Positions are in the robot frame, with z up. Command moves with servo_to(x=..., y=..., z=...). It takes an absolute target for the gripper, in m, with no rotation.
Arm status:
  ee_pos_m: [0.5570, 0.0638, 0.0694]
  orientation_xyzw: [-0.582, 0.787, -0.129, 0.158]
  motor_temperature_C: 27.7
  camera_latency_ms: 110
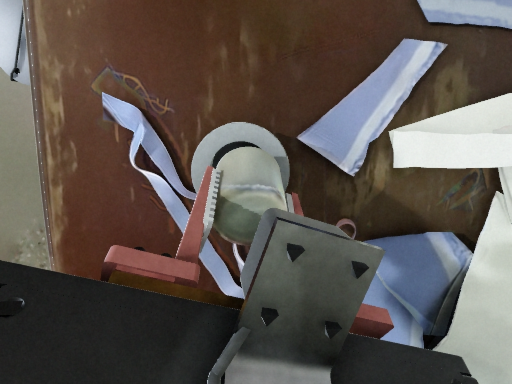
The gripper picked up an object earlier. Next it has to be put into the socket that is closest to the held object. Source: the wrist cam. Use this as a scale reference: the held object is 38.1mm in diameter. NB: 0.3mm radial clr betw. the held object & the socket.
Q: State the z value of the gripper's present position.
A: 0.0694
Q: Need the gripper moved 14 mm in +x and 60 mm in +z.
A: servo_to(x=0.5710, y=0.0638, z=0.1294)
